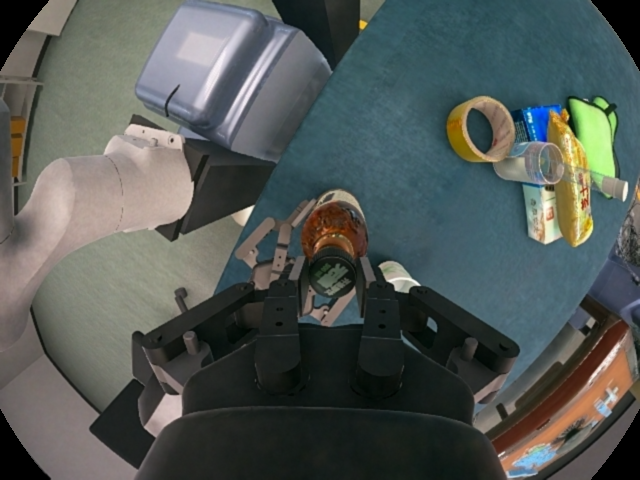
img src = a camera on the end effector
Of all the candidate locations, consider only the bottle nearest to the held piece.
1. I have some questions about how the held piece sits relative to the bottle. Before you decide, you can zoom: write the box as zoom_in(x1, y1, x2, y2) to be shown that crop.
zoom_in(290, 220, 390, 320)
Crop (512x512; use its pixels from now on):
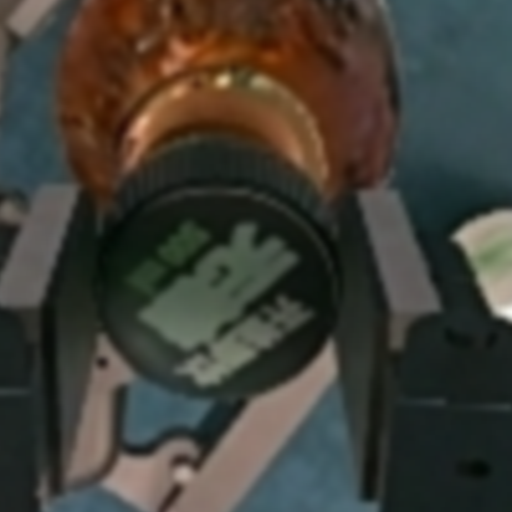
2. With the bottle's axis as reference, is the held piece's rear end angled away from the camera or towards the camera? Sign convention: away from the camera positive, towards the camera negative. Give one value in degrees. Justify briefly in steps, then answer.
Leading end at x=216, y=243
10 mm back along its center line: x=215, y=275
If it were straight, that would be at x=210, y=274
The difference has a component of 0.3 px away from the camera
At about 7.32 px/mm, that's 0.3 / 7.32 = 0.0 mm
Its rear end leans asin(0.0 / 10) = 0° that way
Answer: 0
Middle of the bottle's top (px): x=212, y=203
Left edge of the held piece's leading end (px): x=102, y=222
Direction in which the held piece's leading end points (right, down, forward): [0.06, -0.29, 0.95]
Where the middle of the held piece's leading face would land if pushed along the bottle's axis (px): x=224, y=205
